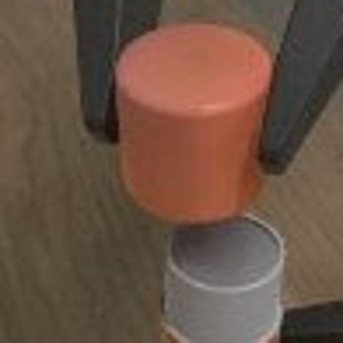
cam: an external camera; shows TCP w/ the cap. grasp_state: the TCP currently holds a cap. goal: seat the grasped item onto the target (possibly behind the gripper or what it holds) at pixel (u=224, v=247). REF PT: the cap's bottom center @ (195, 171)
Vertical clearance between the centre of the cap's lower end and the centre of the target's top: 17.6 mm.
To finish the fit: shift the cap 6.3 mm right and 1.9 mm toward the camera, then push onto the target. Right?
Not yet. Swing the cap's back end 6° away from the camera, pivoting on its bottom. Then make that move, and push it straight on.
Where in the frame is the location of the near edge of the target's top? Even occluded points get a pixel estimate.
(223, 291)
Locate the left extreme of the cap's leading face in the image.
(124, 170)
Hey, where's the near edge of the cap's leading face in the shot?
(192, 223)
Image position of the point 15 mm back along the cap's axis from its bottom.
(194, 108)
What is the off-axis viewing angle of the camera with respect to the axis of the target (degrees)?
48
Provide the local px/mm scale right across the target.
4.9
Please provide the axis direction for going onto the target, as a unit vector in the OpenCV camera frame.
[-0.01, 0.79, 0.62]
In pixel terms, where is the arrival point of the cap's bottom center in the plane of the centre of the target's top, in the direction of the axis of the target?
(193, 239)
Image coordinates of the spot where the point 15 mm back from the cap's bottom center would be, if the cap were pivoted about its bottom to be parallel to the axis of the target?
(196, 104)
